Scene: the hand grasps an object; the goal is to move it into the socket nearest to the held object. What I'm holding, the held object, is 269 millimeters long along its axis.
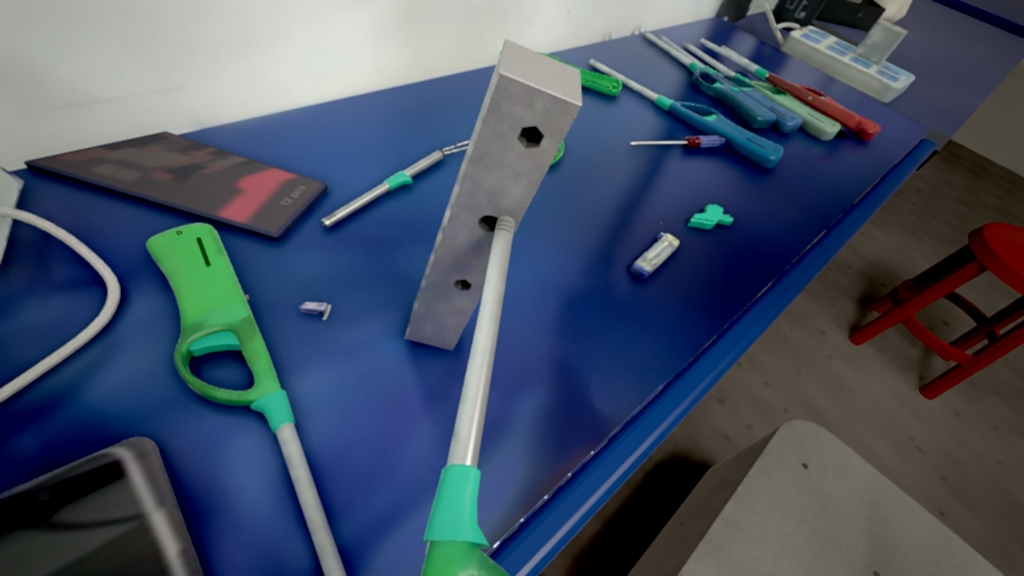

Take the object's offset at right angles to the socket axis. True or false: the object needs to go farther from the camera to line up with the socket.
True

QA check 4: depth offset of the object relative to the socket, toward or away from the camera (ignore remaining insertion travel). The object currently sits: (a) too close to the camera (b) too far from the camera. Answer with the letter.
a

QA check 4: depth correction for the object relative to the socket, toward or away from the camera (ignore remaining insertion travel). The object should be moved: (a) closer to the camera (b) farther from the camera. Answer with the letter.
b

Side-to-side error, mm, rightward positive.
6.7 mm

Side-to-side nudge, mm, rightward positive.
-6.7 mm

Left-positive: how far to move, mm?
6.7 mm
